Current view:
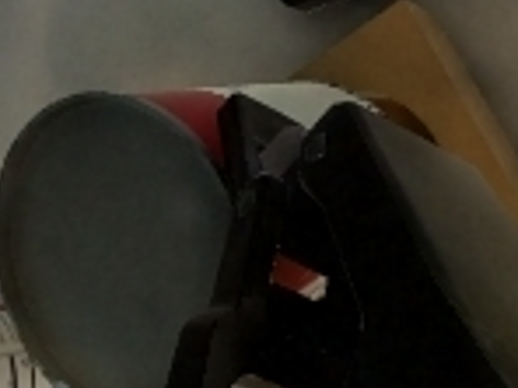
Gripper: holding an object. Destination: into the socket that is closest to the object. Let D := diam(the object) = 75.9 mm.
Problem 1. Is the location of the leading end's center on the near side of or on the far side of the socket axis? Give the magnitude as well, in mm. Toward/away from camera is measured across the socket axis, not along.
7.7 mm to the far side

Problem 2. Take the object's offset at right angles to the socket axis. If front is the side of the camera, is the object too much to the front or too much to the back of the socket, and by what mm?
Too much to the back, 7.7 mm.

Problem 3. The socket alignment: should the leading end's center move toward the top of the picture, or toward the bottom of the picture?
Down

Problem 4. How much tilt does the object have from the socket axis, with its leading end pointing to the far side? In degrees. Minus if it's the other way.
7

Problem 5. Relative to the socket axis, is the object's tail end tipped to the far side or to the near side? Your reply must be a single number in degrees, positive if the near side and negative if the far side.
7

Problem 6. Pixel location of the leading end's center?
(308, 183)

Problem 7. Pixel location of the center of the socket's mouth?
(345, 192)

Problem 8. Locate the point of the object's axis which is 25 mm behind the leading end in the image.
(277, 195)

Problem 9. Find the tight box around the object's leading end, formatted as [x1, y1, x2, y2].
[220, 79, 414, 286]

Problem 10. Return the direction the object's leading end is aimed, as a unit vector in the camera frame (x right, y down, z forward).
[0.57, -0.07, 0.82]

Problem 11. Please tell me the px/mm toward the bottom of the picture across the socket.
2.7

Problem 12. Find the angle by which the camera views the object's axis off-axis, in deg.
26

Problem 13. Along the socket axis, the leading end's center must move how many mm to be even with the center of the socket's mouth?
Unclear from this far: about 0 to 23 mm. A closer look would settle it.

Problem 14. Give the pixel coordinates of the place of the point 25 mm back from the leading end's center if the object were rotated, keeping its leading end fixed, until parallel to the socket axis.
(269, 180)

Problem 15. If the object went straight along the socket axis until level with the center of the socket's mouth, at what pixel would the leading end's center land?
(327, 185)

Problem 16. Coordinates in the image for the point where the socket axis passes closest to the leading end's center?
(326, 191)
